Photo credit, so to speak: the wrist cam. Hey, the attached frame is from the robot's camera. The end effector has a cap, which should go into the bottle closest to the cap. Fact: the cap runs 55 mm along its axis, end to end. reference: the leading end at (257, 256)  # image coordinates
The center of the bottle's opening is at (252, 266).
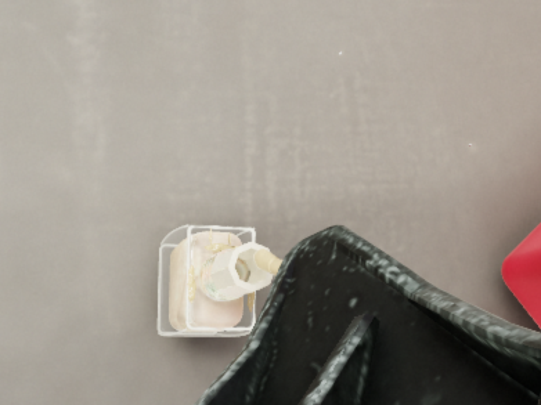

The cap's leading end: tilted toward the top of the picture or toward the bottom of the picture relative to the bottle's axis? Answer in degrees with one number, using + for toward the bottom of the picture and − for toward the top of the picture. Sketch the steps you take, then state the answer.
Leading end at (257, 256)
10 mm back along its center line: (276, 266)
If it were straight, that would be at (270, 250)
The difference has a component of 16.8 px toward the bottom of the picture
At about 4.75 px/mm, that's 16.8 / 4.75 = 3.5 mm
Its tail end leans asin(3.5 / 10) = 20° that way, so its leading end points toward the top of the picture
Answer: -20
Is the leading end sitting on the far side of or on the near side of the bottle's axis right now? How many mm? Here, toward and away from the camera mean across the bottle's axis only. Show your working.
Leading end at (257, 256), bottle at (252, 266)
Gap along the axis ≈ 3.2 mm
Pushed straight in, it lands at (252, 257)
Its miss has a component of 3.6 px to the far side
Scale that way ≈ 4.24 px/mm
Offset = 3.6 / 4.24 = 0.8 mm
Answer: far side, 0.8 mm
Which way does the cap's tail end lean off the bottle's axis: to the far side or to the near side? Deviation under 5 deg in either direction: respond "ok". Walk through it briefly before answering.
Leading end at (257, 256)
10 mm back along its center line: (276, 266)
If it were straight, that would be at (270, 250)
The difference has a component of 0.3 px to the far side
At about 4.46 px/mm, that's 0.3 / 4.46 = 0.1 mm
Its tail end leans asin(0.1 / 10) = 1° that way, so its leading end points to the near side
Answer: ok
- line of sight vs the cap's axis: 27 deg
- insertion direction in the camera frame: [-0.29, 0.22, 0.93]
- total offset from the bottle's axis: 2.0 mm
